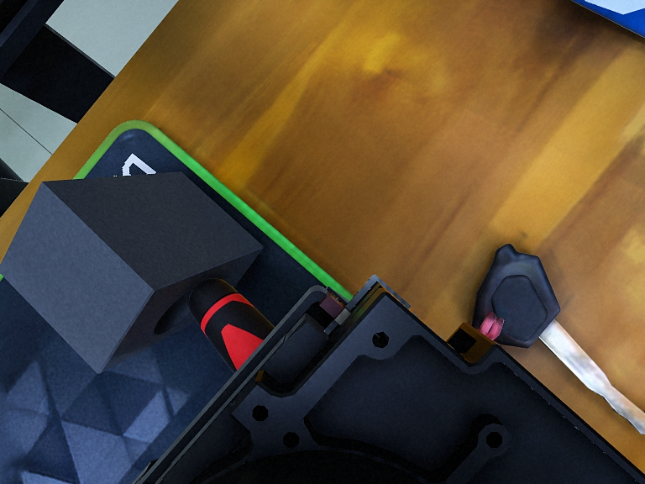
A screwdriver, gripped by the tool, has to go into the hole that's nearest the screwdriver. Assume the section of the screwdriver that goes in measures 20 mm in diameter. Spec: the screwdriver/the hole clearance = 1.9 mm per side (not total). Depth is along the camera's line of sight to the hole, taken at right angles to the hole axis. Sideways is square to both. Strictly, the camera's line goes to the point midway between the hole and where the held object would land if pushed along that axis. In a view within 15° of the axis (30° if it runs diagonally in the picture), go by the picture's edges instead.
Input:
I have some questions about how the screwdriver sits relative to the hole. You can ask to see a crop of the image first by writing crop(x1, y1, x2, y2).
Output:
crop(130, 220, 310, 400)
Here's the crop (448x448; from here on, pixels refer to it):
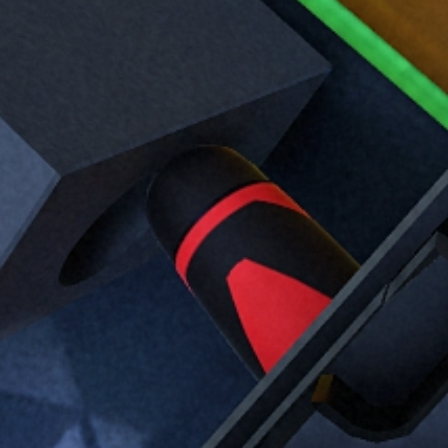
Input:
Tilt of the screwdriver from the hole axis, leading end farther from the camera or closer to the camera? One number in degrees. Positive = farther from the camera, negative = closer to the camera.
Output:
13
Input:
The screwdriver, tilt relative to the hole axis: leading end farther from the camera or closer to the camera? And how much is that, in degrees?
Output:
13 degrees farther
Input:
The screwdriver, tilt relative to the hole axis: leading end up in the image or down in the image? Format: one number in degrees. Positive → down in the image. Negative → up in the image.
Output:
-5
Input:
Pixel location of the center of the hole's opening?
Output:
(124, 224)
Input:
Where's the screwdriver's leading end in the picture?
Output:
(176, 169)
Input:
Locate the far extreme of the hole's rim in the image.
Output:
(140, 236)
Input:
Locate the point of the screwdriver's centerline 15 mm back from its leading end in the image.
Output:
(238, 241)
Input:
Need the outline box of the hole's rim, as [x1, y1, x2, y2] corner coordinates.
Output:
[58, 163, 184, 286]
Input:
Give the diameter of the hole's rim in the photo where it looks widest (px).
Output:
171
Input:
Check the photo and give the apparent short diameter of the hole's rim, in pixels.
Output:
43
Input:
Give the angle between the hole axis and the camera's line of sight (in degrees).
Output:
75
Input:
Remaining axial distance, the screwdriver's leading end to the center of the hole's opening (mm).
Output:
0.9 mm
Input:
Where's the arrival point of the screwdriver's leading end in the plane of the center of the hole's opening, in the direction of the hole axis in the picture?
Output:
(172, 165)
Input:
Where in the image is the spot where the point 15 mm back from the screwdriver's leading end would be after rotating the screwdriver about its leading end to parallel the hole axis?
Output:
(251, 240)
